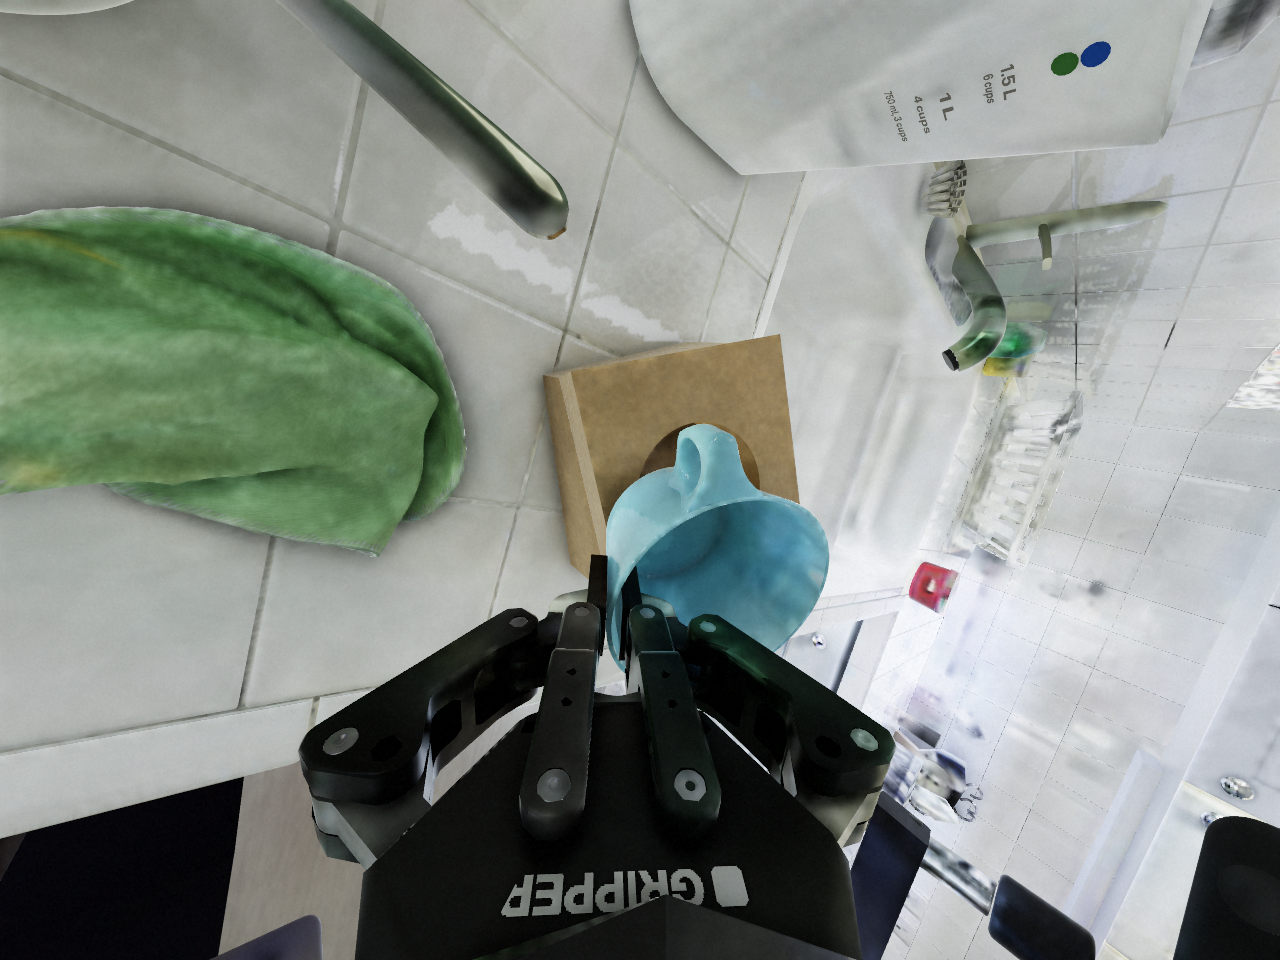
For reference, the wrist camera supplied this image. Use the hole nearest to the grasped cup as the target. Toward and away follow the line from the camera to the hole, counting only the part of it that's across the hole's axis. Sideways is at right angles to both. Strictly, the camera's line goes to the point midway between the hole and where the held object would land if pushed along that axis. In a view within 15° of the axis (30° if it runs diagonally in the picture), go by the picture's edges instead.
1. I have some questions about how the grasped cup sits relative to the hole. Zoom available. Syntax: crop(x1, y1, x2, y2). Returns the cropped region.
crop(490, 340, 840, 690)
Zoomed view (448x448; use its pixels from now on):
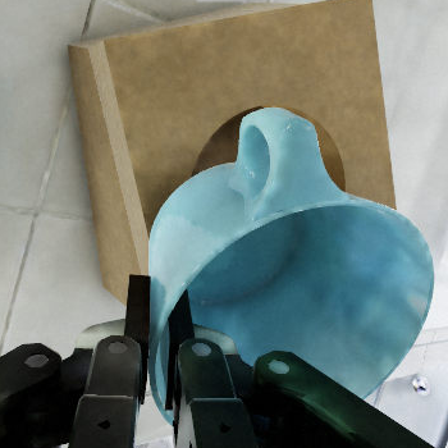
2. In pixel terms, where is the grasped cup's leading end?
(226, 233)
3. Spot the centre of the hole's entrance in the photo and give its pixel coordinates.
(271, 195)
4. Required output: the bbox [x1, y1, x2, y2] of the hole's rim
[187, 104, 345, 282]
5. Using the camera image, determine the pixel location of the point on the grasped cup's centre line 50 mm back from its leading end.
(280, 312)
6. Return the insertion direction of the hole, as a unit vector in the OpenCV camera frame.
[-0.36, -0.14, 0.92]
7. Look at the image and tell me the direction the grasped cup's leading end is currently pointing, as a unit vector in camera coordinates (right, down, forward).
[-0.31, -0.44, 0.84]
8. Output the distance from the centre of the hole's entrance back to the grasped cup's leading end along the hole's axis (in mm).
10 mm
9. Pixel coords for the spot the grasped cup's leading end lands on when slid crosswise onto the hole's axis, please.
(282, 199)
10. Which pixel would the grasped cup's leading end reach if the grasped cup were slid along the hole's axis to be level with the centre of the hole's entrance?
(216, 228)
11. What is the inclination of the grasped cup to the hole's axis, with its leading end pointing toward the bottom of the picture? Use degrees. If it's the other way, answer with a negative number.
-17
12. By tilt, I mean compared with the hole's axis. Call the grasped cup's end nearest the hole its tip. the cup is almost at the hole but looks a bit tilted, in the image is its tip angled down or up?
its tip is angled up.
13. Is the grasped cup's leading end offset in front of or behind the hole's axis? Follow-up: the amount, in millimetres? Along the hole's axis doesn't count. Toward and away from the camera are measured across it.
In front, 19 mm
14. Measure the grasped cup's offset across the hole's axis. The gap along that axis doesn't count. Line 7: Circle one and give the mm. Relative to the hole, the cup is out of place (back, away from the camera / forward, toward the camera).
Forward, toward the camera, 19 mm
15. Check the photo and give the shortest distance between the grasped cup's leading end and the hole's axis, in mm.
30 mm
